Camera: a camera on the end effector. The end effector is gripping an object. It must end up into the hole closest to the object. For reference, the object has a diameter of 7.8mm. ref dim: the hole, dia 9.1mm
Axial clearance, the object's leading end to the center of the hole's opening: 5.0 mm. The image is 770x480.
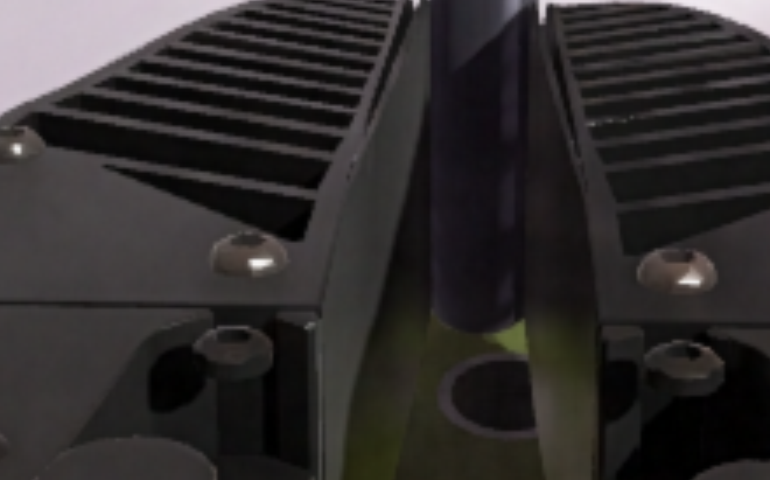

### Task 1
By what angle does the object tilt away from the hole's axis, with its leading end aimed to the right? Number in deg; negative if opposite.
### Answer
0
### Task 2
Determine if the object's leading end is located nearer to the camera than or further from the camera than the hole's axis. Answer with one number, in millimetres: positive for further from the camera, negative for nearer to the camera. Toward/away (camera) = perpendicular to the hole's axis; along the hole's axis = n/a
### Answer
3.9
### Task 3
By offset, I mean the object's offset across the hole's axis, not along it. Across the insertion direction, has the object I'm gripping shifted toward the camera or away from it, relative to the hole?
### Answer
It has shifted away from the camera.
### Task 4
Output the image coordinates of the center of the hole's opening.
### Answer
(509, 394)
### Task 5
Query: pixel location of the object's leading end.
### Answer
(479, 312)
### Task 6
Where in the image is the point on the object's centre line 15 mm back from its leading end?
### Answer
(482, 145)
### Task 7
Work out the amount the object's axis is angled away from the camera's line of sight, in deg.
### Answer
56 degrees
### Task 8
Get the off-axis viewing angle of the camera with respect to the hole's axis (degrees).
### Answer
53 degrees
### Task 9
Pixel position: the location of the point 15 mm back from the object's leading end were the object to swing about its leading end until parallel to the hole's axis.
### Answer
(481, 146)
